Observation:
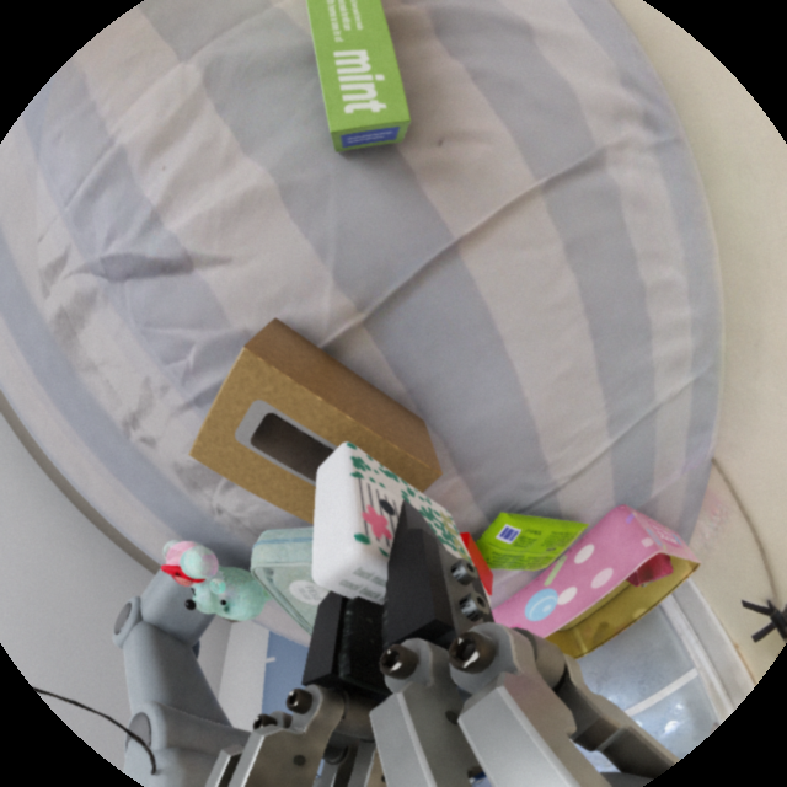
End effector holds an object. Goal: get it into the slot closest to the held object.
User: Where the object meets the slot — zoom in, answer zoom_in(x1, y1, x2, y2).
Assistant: zoom_in(180, 210, 630, 660)
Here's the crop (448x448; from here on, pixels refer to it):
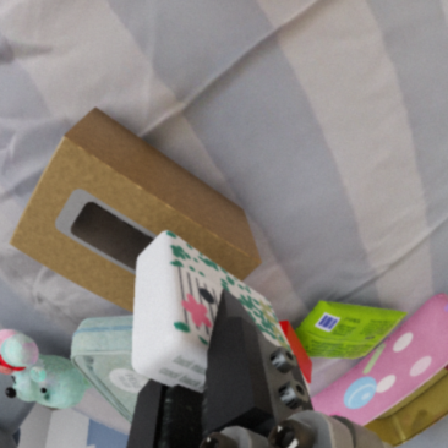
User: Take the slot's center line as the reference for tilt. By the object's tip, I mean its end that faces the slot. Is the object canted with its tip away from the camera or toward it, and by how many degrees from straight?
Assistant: Tip away from the camera, 5°
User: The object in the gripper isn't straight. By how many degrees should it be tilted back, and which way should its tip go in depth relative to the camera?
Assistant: 5°, tip toward the camera
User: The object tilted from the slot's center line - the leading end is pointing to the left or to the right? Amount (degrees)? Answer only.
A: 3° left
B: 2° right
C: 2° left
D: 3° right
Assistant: A
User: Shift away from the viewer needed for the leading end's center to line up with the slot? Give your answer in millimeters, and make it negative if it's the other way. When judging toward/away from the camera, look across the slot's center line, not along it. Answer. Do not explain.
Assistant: 3.0
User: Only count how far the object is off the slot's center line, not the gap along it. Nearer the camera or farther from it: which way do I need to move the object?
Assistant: Farther from it.
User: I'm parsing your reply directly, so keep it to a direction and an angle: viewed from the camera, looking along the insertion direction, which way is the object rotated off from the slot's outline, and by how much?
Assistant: clockwise 6°
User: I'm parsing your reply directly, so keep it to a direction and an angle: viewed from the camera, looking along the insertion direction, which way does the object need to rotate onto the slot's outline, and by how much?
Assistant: counterclockwise 6°
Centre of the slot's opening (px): [136, 250]
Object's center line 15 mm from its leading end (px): [213, 307]
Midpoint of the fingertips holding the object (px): [212, 305]
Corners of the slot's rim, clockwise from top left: [88, 198], [203, 266], [177, 292], [68, 231]
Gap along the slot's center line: 21.5 mm
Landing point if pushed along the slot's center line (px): [203, 247]
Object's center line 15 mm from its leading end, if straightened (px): [210, 310]
